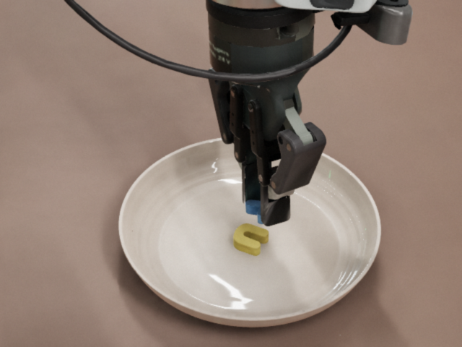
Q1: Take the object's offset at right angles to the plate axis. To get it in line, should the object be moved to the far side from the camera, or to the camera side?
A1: To the camera side, 3.1 mm.
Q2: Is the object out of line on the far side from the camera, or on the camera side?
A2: On the far side from the camera, 3.1 mm.
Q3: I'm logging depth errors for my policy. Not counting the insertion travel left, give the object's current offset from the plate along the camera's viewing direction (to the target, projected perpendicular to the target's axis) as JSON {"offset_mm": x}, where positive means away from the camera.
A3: {"offset_mm": 3.1}
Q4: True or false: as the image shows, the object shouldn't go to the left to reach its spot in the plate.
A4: False
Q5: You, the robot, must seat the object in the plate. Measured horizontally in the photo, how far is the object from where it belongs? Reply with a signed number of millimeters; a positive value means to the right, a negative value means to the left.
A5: +11.9 mm
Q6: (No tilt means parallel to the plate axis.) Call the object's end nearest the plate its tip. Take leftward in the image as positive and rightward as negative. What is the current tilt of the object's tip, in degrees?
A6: -3.8°
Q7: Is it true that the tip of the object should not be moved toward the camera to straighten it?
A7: Yes
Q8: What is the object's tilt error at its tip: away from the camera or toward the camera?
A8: The tip is off by 9.5° toward the camera.
